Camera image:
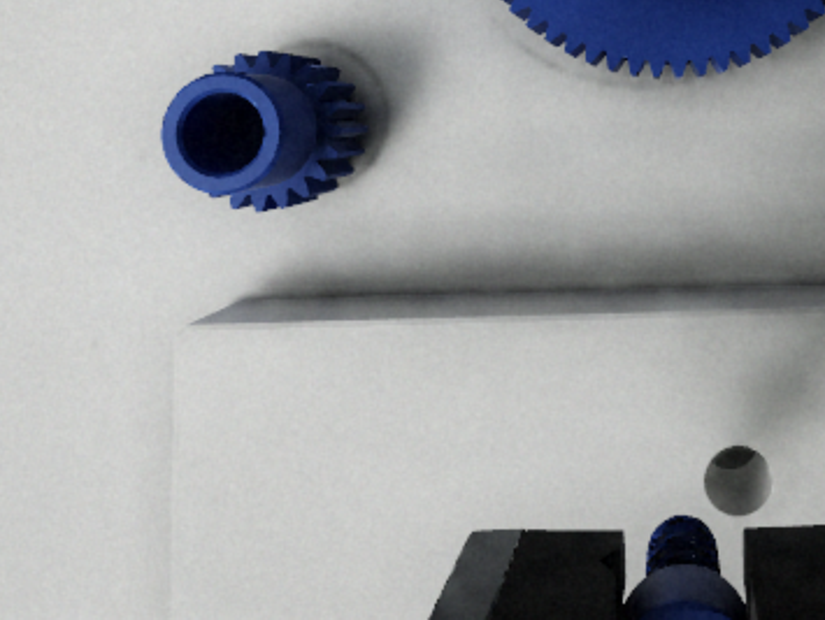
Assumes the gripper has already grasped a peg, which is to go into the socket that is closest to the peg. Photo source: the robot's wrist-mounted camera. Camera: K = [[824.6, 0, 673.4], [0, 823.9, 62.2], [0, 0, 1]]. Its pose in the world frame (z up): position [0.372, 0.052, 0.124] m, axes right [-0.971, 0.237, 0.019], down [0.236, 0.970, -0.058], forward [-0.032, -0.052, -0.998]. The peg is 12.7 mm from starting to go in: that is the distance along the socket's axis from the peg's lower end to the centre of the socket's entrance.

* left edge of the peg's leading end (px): (647, 556)

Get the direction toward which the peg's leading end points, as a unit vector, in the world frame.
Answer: [0.01, 0.13, -0.99]
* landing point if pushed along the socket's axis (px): (679, 500)
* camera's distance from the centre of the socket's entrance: 12.4 cm

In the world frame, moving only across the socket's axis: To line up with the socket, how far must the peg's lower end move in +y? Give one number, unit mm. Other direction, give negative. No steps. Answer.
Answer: -0.5
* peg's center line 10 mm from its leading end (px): (683, 588)

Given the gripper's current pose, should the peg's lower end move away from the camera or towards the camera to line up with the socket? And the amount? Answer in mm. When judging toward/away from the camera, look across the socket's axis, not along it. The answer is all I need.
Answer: 1.3 mm towards

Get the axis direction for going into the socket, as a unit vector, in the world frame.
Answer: [0.00, 0.00, -1.00]

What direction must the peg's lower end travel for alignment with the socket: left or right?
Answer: right

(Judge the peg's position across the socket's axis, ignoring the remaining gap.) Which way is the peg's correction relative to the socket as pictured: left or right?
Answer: Right
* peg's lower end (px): (682, 551)

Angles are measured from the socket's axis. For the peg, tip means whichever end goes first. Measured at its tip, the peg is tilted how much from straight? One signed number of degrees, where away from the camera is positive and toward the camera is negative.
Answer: +7°

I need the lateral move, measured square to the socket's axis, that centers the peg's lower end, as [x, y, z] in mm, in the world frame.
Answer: [-8.3, -0.5, 0.0]
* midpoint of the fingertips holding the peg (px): (685, 592)
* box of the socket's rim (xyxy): [705, 446, 772, 515]
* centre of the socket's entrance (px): (738, 481)
